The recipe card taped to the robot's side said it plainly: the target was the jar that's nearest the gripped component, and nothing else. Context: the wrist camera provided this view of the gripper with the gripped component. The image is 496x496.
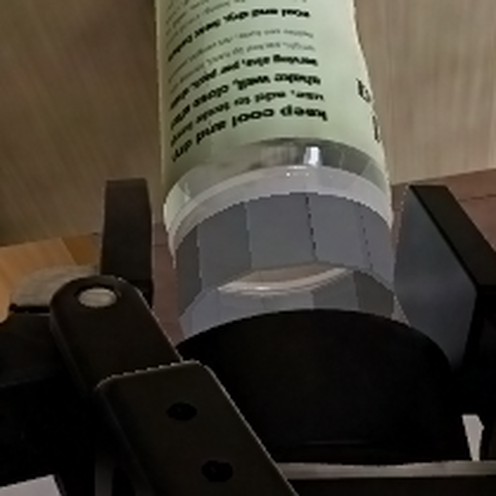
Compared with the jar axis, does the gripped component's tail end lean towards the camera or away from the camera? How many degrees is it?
Towards, 5.9 degrees
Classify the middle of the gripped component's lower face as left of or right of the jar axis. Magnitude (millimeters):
Left, 1.8 mm
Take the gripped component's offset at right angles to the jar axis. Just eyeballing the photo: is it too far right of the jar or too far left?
It's too far left.
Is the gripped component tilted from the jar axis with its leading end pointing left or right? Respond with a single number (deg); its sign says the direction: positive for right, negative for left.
0.4
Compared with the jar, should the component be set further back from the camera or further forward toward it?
Further back
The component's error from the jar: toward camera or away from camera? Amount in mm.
Toward camera, 27.3 mm.
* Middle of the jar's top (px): (292, 318)
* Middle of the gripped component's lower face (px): (291, 397)
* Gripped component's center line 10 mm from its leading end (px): (299, 459)
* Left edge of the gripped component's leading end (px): (133, 415)
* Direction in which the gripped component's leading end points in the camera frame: [-0.06, -0.73, 0.68]
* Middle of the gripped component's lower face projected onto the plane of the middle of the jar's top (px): (272, 246)
